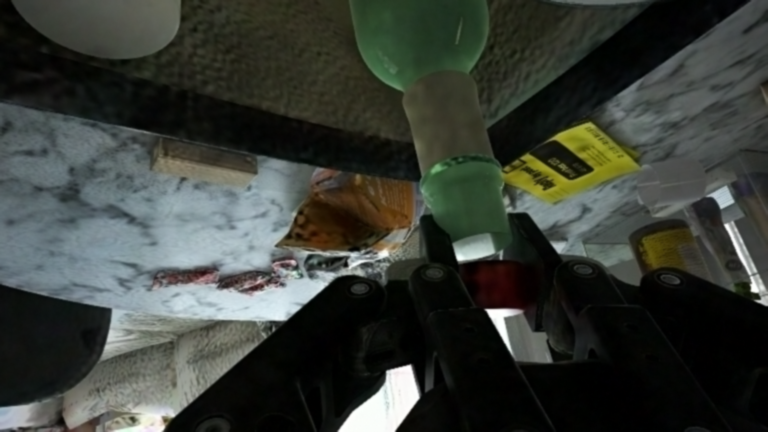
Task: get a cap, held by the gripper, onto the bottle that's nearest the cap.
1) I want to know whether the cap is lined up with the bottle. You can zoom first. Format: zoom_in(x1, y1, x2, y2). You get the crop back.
zoom_in(420, 220, 550, 350)
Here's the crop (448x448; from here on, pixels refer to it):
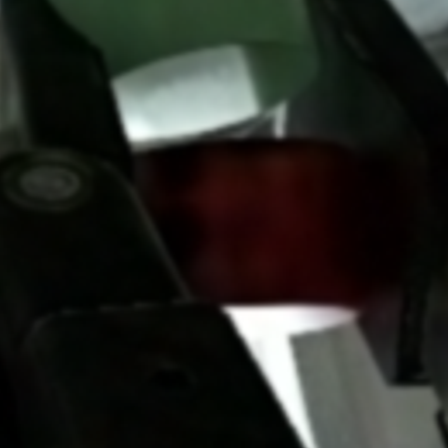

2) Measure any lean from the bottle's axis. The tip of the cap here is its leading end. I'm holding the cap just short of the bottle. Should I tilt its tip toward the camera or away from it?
Away from the camera.

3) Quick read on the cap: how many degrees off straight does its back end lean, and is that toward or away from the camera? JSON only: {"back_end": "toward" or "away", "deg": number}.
{"back_end": "away", "deg": 4.4}

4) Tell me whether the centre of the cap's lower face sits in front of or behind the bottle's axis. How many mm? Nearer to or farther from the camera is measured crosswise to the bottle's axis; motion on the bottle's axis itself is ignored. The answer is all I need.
behind, 0.4 mm

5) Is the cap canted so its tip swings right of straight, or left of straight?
Right

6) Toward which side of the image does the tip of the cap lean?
Right

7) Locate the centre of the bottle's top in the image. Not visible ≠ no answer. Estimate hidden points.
[197, 94]

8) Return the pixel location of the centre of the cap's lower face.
[214, 169]

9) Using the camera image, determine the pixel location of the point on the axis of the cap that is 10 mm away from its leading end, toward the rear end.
[226, 285]

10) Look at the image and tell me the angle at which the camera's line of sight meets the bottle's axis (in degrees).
71.0 deg

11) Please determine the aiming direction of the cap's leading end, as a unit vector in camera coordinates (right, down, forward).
[-0.05, -0.95, 0.32]

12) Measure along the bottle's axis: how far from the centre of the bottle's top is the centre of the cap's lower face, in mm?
6.8 mm

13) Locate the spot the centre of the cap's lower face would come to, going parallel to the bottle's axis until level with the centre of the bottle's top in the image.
[196, 96]
